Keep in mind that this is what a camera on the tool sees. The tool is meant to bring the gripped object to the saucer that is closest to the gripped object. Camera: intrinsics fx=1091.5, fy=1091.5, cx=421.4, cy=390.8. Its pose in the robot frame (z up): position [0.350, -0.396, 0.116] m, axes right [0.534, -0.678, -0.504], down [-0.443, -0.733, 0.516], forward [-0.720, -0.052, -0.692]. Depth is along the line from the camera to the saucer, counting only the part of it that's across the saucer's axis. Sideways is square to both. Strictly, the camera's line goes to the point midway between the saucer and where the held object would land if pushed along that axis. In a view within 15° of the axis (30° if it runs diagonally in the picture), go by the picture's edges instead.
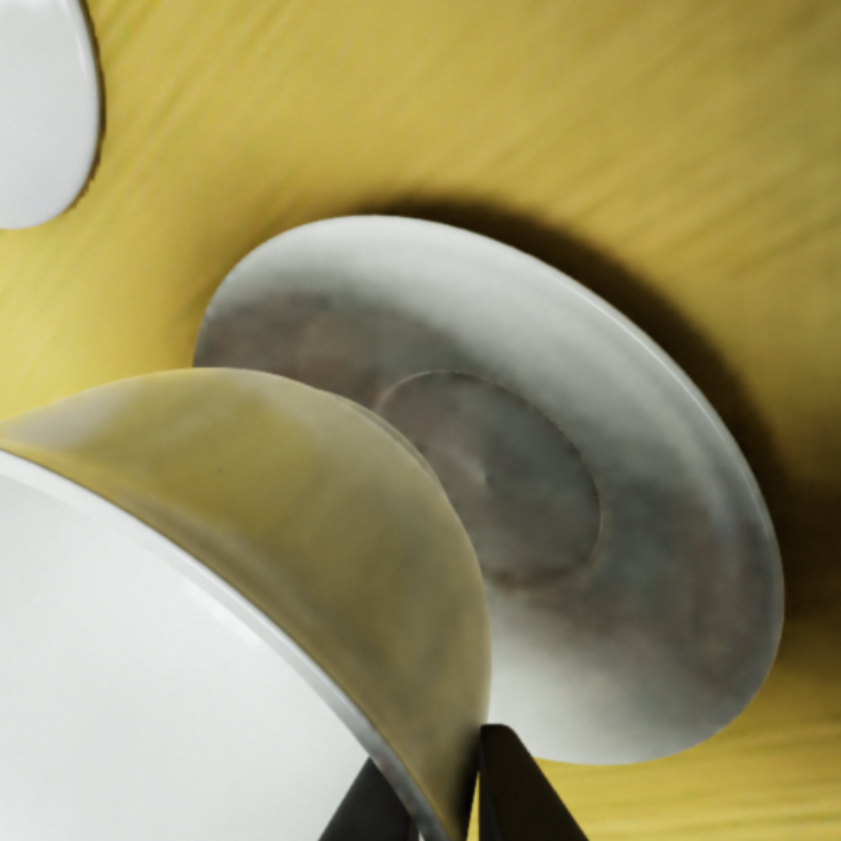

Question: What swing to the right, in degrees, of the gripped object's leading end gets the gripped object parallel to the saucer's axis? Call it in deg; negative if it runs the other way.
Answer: 3
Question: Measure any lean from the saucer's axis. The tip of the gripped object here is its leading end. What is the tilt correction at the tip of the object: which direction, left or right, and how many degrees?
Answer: Right, 3°
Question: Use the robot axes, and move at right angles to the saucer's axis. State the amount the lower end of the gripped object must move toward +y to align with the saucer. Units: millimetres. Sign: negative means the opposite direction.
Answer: -13
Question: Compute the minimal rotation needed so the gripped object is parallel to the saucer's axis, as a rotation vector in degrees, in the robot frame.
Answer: [-2, -6, 0]
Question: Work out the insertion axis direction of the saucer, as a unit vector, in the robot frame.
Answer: [0.00, 0.00, -1.00]
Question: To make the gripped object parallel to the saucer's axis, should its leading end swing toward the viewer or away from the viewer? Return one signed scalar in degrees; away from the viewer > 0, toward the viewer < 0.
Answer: -5
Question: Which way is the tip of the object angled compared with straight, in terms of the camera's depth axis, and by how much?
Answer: Away from the camera, 5°
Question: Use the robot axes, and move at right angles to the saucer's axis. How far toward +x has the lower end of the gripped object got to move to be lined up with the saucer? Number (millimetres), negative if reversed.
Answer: 1
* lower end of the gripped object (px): [333, 503]
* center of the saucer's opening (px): [446, 522]
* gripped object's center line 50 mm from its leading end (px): [87, 793]
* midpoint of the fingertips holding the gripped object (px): [449, 771]
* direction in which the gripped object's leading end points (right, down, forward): [0.42, -0.50, 0.76]
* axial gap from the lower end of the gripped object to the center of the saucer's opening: 11 mm
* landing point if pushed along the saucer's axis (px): [377, 457]
